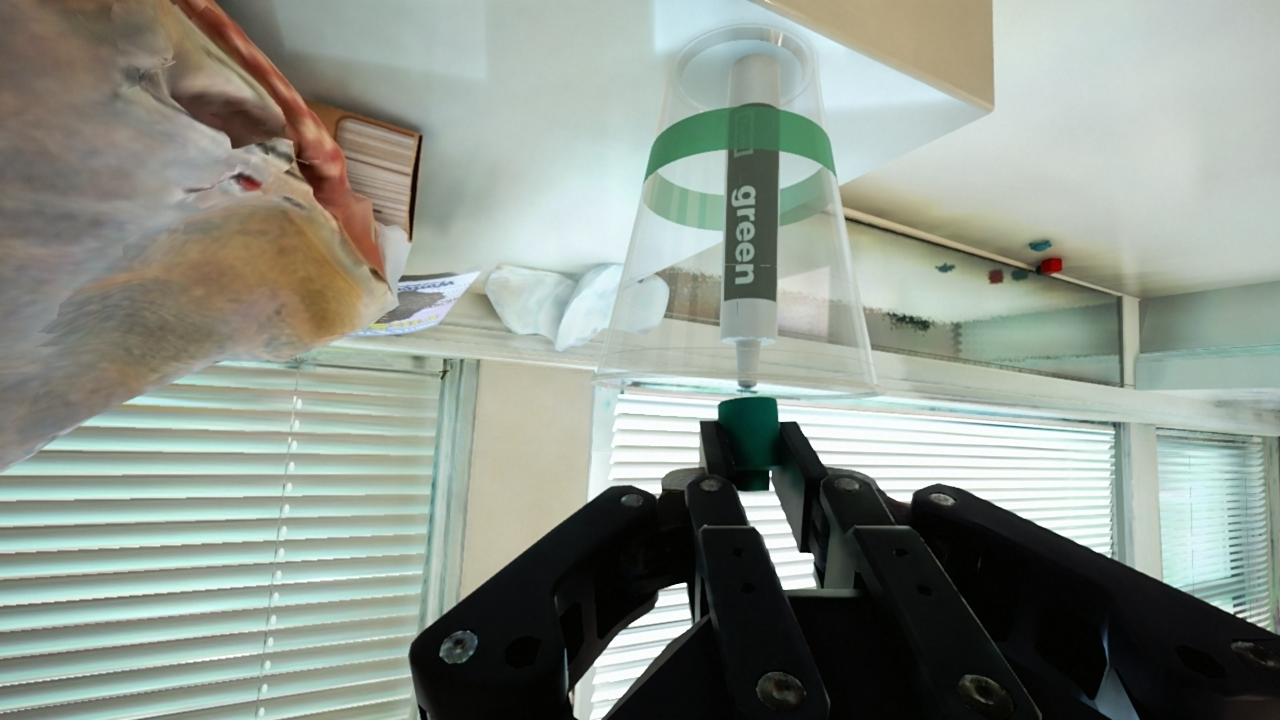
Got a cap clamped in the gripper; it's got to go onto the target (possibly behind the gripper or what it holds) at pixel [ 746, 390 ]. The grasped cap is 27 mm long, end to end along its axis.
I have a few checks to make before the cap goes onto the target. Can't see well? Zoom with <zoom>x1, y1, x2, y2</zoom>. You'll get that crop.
<zoom>680, 350, 810, 480</zoom>
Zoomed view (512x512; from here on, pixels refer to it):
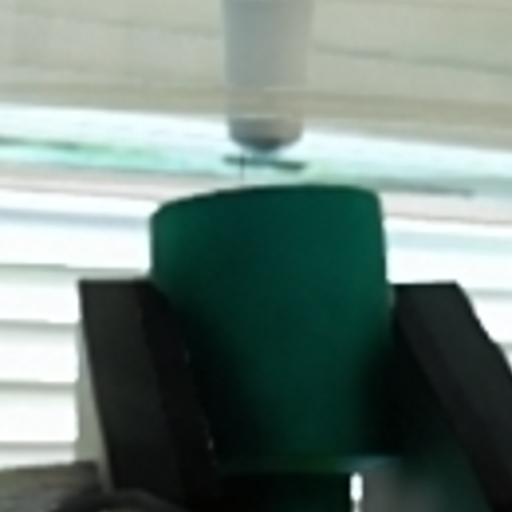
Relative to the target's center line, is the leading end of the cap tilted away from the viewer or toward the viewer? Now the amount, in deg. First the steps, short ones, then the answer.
If it were straight, the cap would be seen about 87° from end-on
It's seen about 79° from end-on
Its rear end leans 87 - 79 = 8° toward the viewer, so its leading end points away from the viewer
So: 8° away
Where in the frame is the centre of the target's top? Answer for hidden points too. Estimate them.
(263,157)
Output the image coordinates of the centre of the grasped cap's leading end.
(263,201)
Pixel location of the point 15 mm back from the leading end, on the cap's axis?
(273,393)
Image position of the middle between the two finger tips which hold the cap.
(259,390)
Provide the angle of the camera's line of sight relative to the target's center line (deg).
86
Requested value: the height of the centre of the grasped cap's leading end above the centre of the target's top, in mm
3.6
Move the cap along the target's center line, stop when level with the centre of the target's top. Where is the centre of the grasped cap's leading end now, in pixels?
(264,155)
